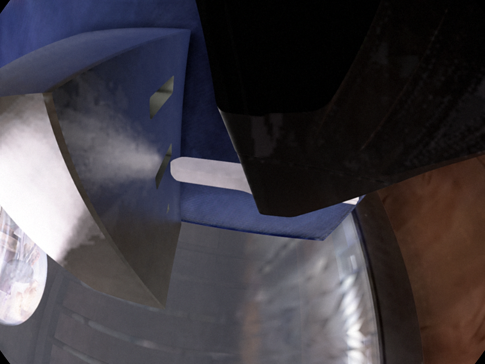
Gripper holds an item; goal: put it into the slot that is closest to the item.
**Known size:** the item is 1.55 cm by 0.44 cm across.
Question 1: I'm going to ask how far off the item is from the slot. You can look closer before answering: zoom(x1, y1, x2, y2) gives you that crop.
zoom(130, 100, 270, 240)
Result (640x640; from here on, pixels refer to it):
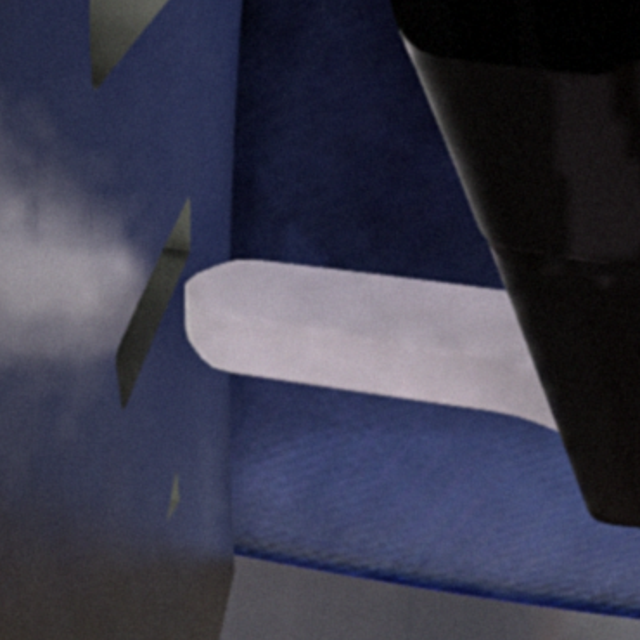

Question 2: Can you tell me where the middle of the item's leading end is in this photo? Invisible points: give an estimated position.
(185, 306)

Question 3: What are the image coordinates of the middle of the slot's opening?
(156, 297)

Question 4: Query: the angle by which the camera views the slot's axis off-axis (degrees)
76

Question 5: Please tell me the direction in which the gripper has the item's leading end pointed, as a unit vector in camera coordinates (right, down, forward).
[-0.98, -0.13, -0.13]

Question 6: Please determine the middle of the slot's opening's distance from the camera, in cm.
6.4 cm

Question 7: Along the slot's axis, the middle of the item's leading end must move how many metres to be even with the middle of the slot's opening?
0.0022 m

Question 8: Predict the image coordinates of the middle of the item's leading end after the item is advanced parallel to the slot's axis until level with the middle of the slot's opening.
(154, 301)

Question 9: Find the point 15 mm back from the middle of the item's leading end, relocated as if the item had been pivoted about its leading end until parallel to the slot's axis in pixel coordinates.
(405, 344)

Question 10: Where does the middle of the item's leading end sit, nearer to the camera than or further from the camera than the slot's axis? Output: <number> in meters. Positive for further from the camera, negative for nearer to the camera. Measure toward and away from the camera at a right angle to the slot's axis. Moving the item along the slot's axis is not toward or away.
-0.0004

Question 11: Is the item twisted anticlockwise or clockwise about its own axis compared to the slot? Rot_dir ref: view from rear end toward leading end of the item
Clockwise
